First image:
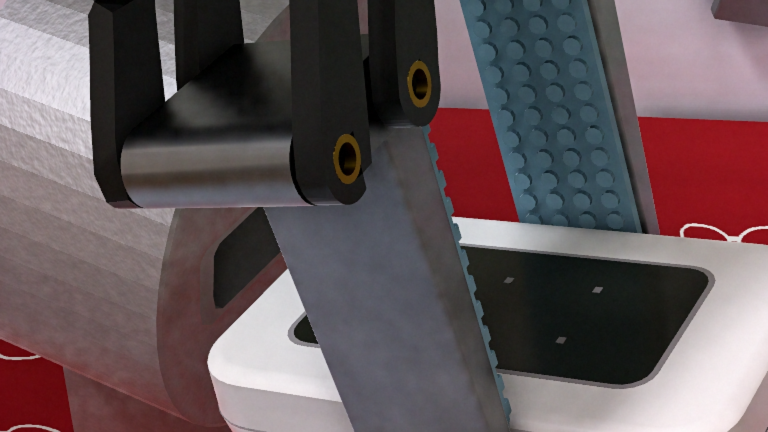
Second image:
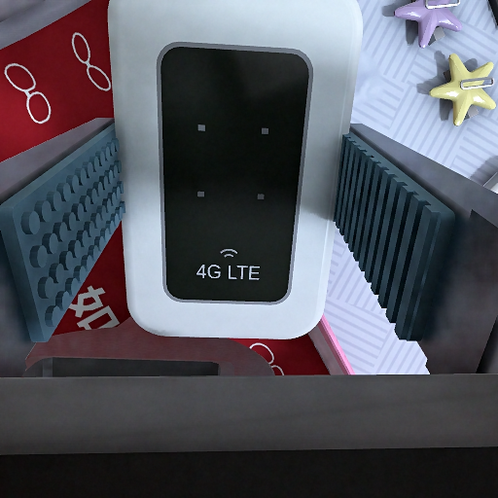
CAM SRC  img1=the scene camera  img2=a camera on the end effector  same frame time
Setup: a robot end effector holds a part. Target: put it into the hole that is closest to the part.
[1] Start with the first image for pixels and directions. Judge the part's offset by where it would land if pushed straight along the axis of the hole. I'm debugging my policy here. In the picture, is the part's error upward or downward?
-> Downward
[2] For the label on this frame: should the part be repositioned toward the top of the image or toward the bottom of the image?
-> Top
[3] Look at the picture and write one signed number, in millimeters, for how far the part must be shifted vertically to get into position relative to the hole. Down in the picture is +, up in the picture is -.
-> -20.0 mm
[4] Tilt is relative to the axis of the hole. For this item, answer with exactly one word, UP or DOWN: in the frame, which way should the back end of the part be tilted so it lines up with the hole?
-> DOWN
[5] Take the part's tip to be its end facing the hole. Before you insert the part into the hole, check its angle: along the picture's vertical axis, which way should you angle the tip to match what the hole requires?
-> Up
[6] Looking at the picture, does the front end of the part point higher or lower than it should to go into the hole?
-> lower
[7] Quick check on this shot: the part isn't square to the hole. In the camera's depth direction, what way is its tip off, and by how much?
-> Away from the camera, 10°
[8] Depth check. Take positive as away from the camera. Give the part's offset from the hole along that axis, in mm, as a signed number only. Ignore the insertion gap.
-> -22.2
